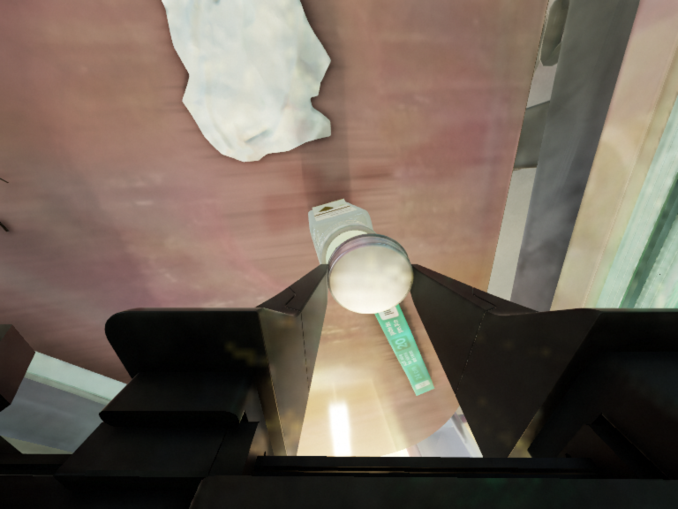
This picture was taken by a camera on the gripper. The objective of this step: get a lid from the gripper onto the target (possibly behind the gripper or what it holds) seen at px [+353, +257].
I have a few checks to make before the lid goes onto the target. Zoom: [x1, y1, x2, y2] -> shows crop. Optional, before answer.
[300, 200, 430, 330]
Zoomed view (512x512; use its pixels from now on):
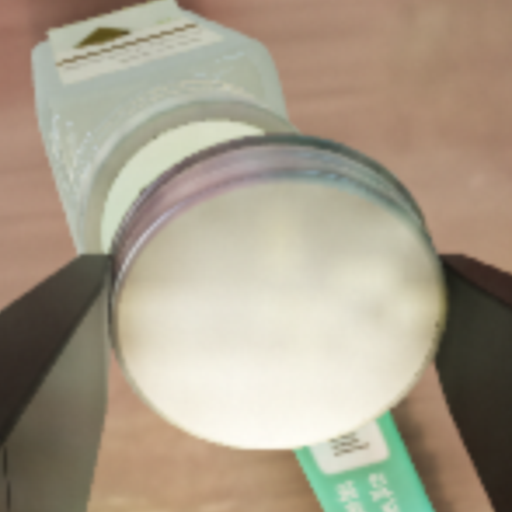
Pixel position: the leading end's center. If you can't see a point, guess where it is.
x=267, y=282
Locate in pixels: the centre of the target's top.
x=211, y=228
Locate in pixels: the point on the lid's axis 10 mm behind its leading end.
x=275, y=324
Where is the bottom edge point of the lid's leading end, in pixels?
x=258, y=407
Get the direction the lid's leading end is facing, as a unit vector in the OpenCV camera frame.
[0.02, -0.46, 0.89]
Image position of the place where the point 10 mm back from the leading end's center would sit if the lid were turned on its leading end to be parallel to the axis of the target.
x=290, y=314
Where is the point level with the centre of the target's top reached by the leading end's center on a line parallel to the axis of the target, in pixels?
x=243, y=248
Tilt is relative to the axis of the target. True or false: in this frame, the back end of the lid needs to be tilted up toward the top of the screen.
True
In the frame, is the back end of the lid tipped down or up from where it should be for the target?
down
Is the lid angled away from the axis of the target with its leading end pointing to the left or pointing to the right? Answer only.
Right
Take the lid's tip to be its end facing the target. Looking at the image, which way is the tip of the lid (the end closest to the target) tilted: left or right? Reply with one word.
right
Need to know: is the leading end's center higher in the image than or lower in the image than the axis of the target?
Lower
